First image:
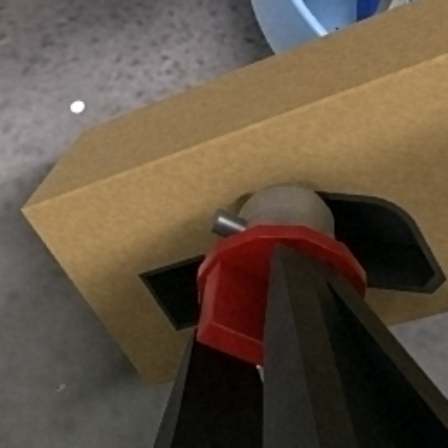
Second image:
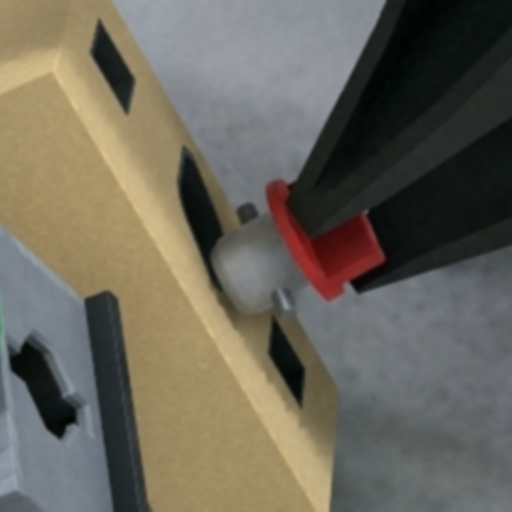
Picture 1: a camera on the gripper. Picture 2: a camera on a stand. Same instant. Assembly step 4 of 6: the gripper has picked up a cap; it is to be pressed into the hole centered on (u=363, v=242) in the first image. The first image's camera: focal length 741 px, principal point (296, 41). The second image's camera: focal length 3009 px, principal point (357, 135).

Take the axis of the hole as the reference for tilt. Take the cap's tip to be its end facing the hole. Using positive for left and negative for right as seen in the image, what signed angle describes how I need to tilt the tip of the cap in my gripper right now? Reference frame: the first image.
-7°
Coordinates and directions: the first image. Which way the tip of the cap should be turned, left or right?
It should be turned to the right.
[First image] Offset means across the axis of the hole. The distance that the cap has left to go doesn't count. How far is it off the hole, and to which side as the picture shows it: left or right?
14.4 mm to the left
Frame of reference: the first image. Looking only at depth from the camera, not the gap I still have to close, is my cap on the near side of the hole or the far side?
It's on the near side.
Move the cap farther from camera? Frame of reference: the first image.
Yes
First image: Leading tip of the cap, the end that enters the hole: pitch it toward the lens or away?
Away
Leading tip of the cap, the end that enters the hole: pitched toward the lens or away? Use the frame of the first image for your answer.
Toward the lens
